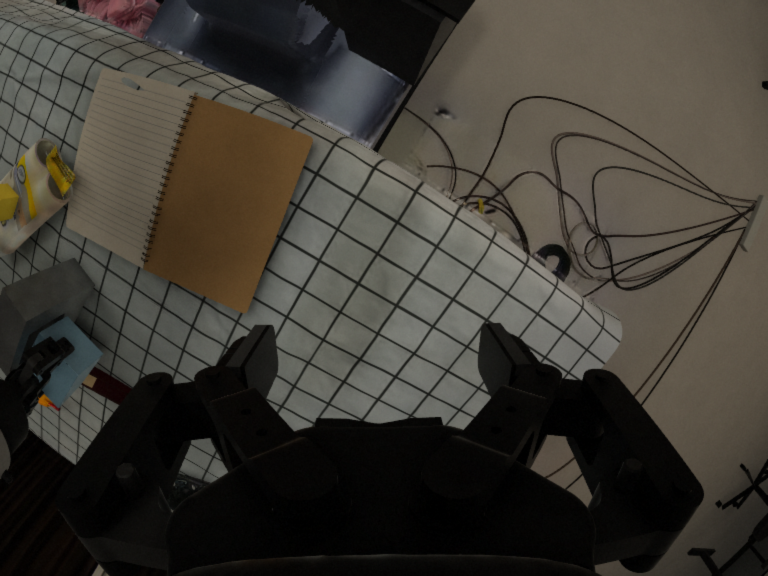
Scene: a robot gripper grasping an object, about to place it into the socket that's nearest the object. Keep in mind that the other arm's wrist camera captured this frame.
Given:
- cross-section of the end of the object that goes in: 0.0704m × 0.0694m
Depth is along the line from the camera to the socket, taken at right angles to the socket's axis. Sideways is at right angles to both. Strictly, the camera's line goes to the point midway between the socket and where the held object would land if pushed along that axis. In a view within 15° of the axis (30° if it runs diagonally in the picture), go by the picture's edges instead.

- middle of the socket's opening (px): (41, 338)
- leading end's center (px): (43, 341)
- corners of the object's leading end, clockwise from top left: (39, 332), (67, 315), (47, 348), (20, 368)
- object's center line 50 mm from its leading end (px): (69, 369)
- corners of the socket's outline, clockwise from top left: (29, 333), (66, 312), (51, 342), (18, 365)
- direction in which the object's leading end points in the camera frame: [-0.65, -0.70, -0.31]
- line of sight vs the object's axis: 77°
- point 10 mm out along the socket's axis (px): (46, 344)
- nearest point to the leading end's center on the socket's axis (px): (43, 341)
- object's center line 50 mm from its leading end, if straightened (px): (67, 370)
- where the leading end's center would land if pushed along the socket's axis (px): (41, 338)
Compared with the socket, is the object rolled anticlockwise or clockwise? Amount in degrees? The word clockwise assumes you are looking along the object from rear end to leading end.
clockwise, 11°
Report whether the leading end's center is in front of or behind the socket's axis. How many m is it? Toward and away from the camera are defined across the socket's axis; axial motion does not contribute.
Unclear from this view: somewhere between 0.009 m in front and 0.010 m behind. A closer look or another angle would help.
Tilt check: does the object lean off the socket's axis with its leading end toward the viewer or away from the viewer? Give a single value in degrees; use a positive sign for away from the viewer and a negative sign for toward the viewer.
-3
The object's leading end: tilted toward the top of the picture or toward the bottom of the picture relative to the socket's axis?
down
